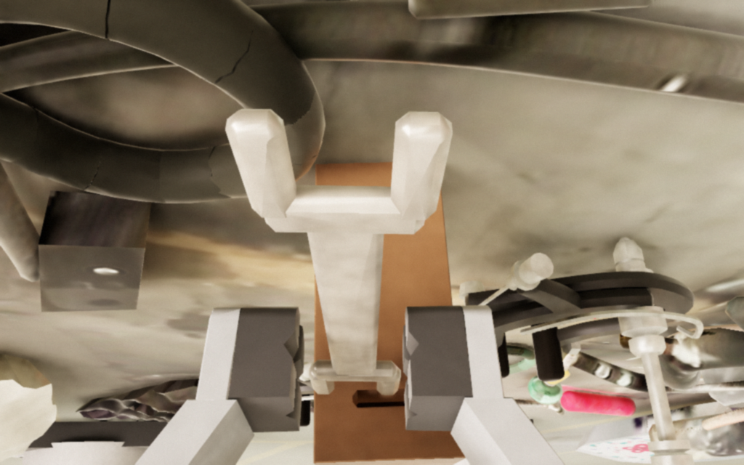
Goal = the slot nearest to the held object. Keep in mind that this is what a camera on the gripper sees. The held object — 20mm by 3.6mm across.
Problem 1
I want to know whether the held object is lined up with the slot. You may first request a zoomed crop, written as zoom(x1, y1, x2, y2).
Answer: zoom(270, 185, 550, 465)
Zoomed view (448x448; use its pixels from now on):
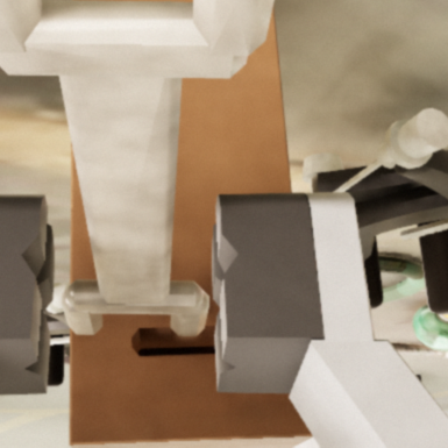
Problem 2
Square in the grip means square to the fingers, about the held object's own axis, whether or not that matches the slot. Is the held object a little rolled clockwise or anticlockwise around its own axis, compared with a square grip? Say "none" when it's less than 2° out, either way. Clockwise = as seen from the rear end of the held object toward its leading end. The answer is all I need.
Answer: none
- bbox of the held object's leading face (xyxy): [69, 311, 204, 338]
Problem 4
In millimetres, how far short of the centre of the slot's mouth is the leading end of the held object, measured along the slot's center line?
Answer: Hard to tell from nearly end-on: about 13 to 30 mm. A side view would help.
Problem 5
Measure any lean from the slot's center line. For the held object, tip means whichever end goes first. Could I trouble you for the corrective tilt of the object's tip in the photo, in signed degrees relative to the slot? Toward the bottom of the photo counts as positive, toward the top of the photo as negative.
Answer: -3°
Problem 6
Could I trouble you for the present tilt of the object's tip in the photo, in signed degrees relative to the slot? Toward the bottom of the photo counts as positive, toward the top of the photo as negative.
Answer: +3°
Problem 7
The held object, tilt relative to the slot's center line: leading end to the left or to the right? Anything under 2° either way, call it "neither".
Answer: neither
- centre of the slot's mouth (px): (194, 340)
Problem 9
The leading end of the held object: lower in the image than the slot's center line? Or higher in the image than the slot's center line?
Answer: lower
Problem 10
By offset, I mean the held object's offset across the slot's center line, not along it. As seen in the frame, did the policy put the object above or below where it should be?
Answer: Below
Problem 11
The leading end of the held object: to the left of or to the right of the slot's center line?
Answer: left
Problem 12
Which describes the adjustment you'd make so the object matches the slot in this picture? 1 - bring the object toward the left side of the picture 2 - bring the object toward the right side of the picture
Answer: 2
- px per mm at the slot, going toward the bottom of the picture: 6.2
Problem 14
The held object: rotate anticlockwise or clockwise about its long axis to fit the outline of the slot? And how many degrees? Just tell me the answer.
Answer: 3° anticlockwise
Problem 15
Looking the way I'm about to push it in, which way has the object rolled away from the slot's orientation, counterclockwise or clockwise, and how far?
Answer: Clockwise, 3°.
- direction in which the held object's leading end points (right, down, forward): [-0.01, 0.47, 0.88]
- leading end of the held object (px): (136, 324)
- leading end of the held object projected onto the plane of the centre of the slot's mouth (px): (139, 344)
